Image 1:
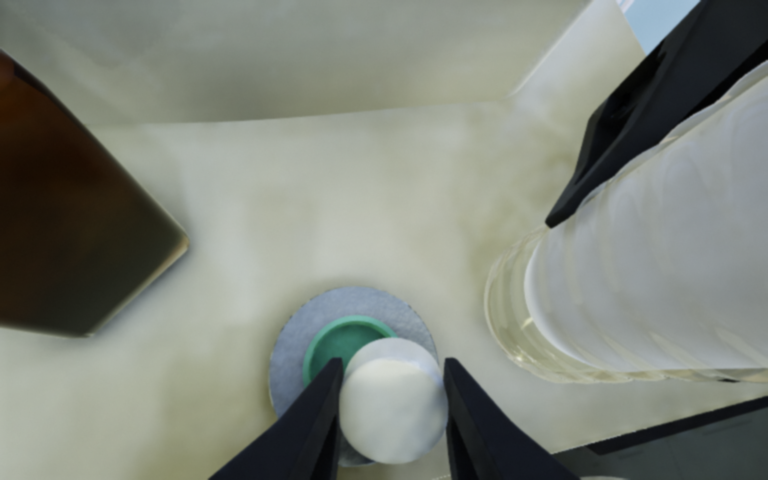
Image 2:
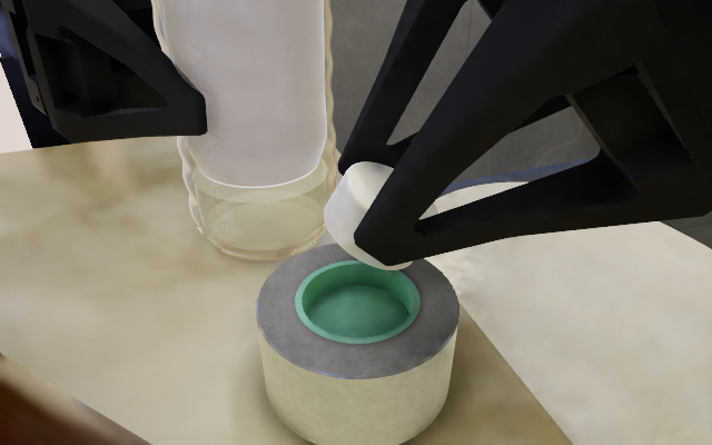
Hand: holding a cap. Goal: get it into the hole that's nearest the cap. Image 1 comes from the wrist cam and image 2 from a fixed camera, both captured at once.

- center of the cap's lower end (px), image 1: (392,386)
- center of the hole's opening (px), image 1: (356,368)
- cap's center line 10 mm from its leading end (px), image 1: (392,403)
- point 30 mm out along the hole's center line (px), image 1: (364,365)
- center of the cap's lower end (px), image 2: (370,231)
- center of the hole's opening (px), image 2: (357,297)
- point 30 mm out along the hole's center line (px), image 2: (357,210)
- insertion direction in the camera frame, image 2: [0.00, 0.84, 0.54]
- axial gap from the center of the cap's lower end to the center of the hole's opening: 16.3 mm
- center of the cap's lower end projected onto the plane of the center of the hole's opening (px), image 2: (369,274)
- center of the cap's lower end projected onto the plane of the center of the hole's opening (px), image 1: (385,385)
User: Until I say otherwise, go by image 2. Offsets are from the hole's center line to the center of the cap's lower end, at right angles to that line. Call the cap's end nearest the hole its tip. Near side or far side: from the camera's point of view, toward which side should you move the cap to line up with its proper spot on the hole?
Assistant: Near side
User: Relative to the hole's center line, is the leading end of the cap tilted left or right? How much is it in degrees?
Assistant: 26° left
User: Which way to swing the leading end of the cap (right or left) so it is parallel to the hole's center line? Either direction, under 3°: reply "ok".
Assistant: right
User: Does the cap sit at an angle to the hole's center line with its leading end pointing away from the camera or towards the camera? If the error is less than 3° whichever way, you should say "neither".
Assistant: away
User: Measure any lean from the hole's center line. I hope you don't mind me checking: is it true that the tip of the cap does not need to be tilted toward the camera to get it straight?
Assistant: No
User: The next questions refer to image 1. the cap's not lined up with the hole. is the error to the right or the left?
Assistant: to the right
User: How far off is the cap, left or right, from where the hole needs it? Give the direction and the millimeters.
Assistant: 10.1 mm right
